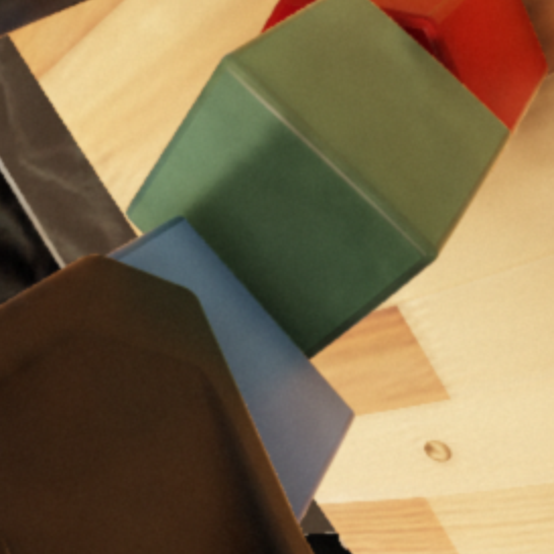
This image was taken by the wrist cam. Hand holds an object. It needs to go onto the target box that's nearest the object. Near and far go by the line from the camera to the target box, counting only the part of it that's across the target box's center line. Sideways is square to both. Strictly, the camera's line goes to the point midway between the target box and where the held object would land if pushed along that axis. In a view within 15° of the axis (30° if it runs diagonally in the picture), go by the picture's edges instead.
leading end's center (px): [190, 378]
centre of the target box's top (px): [258, 235]
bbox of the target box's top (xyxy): [118, 51, 440, 382]
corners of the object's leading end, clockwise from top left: [44, 342], [182, 208], [361, 413], [194, 517]
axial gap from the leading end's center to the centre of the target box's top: 6.7 mm
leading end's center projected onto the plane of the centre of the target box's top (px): [221, 346]
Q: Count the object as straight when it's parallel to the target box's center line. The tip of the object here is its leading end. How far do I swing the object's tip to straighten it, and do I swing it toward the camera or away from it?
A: 21°, toward the camera
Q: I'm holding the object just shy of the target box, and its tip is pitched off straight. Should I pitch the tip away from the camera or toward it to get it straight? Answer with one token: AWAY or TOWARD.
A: TOWARD
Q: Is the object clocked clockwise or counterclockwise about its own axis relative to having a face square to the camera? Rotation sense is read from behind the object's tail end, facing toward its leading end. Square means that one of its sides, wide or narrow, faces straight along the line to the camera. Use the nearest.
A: clockwise
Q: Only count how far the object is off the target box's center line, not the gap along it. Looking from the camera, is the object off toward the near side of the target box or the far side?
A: Far side
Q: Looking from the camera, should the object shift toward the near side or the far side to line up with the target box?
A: Near side
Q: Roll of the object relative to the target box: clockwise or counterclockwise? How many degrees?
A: clockwise, 4 degrees
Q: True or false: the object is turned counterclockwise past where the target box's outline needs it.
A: False
